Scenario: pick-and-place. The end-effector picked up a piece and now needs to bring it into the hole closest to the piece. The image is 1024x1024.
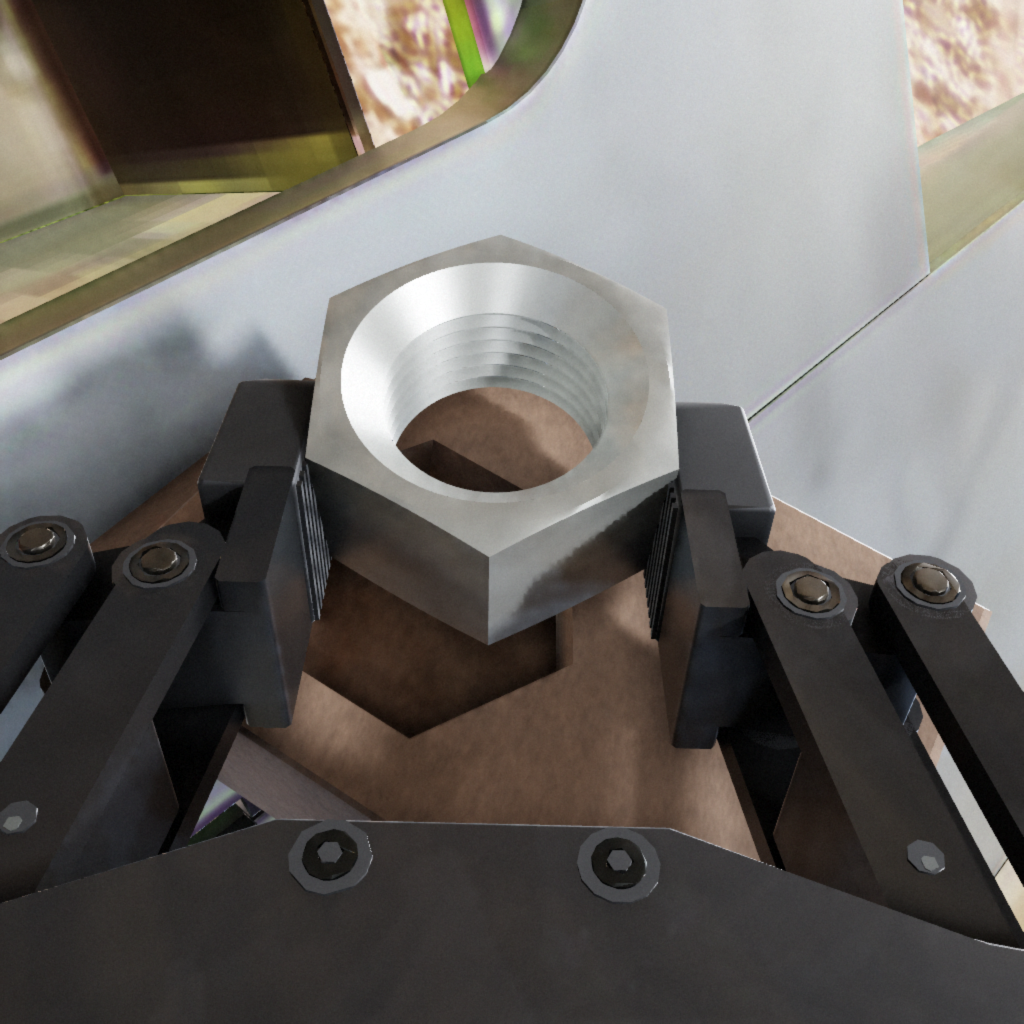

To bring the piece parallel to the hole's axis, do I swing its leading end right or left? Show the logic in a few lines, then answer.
Leading end at [493, 486]
10 mm back along its center line: [494, 431]
If it were straight, that would be at [504, 427]
The difference has a component of 9.4 px left
At about 10.02 px/mm, that's 9.4 / 10.02 = 0.9 mm
Its rear end leans asin(0.9 / 10) = 5° that way, so its leading end points right
Final answer: left
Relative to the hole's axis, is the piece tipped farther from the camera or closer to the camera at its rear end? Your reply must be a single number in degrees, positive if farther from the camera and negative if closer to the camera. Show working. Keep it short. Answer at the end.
If it were straight, the piece would be seen about 37° from end-on
It's seen about 33° from end-on
Its rear end leans 37 - 33 = 4° closer to the camera, so its leading end points farther from the camera
Final answer: -4
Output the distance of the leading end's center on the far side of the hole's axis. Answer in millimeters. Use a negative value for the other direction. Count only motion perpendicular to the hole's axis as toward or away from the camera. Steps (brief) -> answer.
Leading end at [493, 486], hole at [422, 574]
Gap along the axis ≈ 9.2 mm
Pushed straight in, it lands at [484, 535]
Its miss has a component of 47.8 px farther from the camera
Scale that way ≈ 7.4 px/mm
Offset = 47.8 / 7.4 = 6.5 mm
Final answer: +6.5
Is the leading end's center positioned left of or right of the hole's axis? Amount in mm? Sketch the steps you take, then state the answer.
Leading end at [493, 486], hole at [422, 574]
Gap along the axis ≈ 9.2 mm
Pushed straight in, it lands at [484, 535]
Its miss has a component of 56.2 px right
Scale that way ≈ 8.88 px/mm
Offset = 56.2 / 8.88 = 6.3 mm
Final answer: 6.3 mm right
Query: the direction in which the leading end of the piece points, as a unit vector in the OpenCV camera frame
[-0.02, 0.53, 0.85]
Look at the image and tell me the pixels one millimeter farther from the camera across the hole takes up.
7.7
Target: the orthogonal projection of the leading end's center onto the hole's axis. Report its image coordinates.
[427, 527]
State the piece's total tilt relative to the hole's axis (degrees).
7
